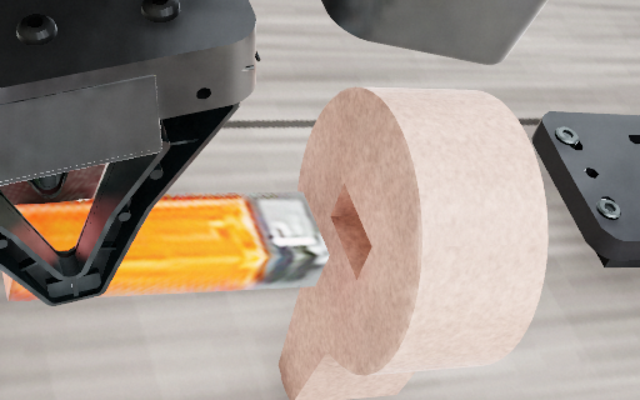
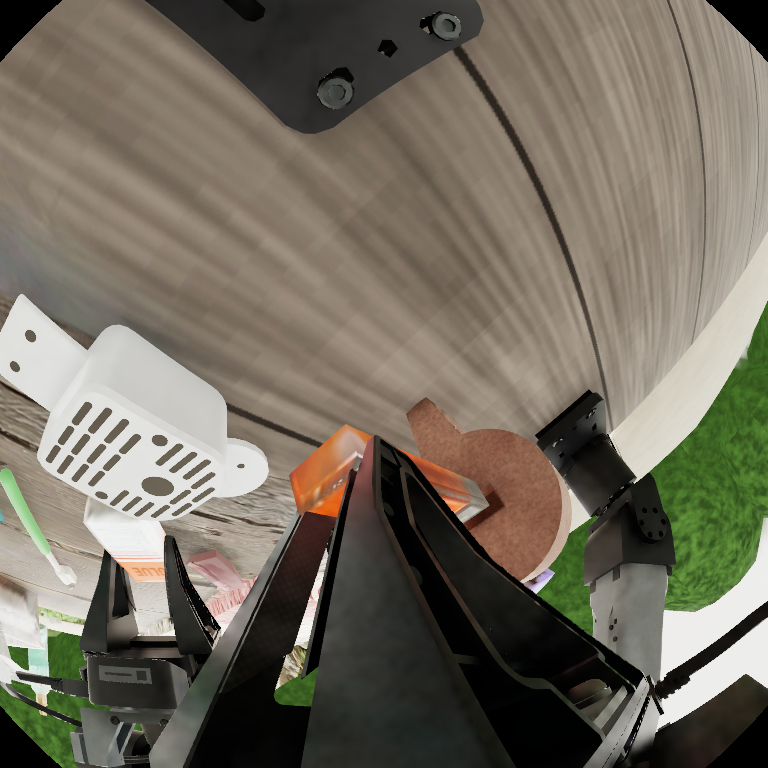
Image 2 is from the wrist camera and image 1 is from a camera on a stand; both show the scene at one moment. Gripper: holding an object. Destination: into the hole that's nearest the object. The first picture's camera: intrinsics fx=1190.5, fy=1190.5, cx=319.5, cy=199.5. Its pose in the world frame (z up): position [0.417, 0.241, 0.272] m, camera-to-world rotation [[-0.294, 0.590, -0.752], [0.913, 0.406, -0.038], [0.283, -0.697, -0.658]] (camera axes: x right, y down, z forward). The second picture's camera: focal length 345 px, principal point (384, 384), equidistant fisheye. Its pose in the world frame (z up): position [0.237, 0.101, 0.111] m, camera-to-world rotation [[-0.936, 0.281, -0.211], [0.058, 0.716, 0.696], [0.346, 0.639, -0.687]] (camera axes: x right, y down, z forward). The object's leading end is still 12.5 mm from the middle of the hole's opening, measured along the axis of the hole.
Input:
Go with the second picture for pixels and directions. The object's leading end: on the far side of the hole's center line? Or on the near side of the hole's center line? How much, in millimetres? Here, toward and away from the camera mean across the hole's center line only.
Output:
far side, 1.4 mm
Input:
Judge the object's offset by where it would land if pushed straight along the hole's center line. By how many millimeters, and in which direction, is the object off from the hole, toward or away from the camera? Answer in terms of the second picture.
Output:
1.4 mm away from the camera
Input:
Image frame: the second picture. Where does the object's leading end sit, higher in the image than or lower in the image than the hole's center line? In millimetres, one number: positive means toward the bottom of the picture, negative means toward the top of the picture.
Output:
1.6
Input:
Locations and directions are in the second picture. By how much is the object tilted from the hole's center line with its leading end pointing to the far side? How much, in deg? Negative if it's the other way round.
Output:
0
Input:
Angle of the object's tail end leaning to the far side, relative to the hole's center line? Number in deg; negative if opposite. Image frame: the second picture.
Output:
0
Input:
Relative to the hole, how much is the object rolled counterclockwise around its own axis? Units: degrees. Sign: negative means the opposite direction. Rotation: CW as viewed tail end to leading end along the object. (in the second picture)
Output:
0
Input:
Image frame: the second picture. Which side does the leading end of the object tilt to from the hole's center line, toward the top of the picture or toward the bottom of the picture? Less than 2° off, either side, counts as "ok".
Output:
ok
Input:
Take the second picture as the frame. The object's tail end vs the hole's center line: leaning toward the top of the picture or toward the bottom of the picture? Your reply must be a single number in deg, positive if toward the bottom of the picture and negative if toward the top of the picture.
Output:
1
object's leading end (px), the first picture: (309, 238)
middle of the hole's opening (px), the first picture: (350, 231)
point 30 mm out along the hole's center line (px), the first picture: (243, 234)
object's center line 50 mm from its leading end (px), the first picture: (119, 244)
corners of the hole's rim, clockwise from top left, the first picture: (344, 183), (372, 246), (356, 280), (330, 216)
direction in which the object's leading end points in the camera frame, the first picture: [0.90, -0.01, 0.43]
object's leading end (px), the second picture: (460, 508)
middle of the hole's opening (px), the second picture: (476, 509)
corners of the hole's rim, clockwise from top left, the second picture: (449, 511), (490, 482), (504, 506), (462, 535)
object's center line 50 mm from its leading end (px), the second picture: (388, 490)
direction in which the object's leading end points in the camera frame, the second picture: [0.60, 0.40, 0.70]
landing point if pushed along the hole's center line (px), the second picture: (472, 511)
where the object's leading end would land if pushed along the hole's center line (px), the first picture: (353, 237)
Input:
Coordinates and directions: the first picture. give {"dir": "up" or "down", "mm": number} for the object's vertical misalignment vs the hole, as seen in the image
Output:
{"dir": "down", "mm": 1.6}
